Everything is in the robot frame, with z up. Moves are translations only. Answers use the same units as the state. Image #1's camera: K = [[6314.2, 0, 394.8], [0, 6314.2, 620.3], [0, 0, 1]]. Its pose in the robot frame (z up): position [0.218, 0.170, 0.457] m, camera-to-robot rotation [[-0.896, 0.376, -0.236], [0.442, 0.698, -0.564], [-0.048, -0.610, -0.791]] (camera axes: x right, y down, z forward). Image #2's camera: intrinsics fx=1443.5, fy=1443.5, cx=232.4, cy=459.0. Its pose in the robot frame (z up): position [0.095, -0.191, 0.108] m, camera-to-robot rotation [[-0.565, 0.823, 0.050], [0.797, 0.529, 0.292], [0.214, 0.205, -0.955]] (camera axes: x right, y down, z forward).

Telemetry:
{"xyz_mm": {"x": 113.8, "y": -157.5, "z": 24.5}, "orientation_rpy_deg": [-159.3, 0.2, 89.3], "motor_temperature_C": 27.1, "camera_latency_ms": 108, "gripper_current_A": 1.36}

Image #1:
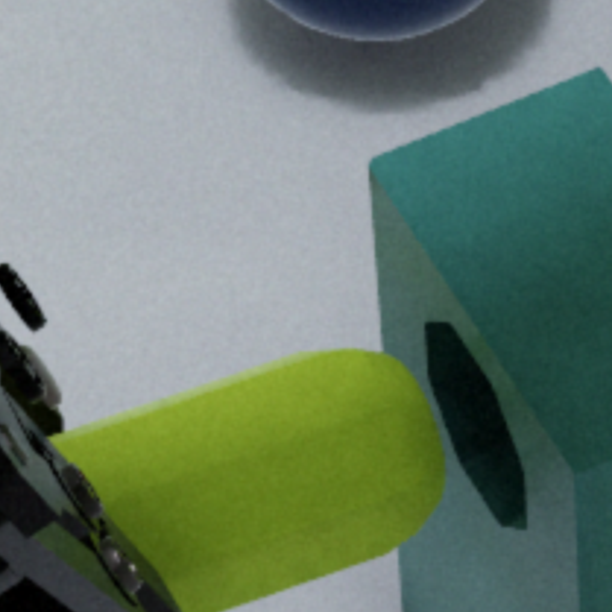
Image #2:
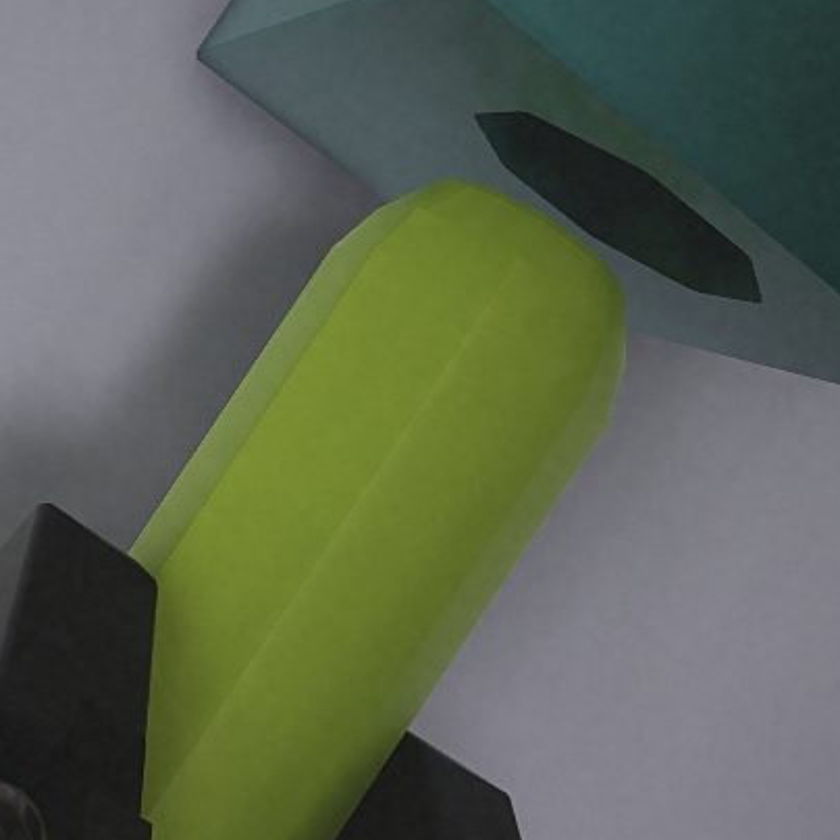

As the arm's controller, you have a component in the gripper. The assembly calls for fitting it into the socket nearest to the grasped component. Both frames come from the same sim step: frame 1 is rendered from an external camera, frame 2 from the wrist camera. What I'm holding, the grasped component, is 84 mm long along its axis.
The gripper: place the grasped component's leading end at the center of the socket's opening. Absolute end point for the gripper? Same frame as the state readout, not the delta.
{"x": 109.2, "y": -154.5, "z": 25.4}
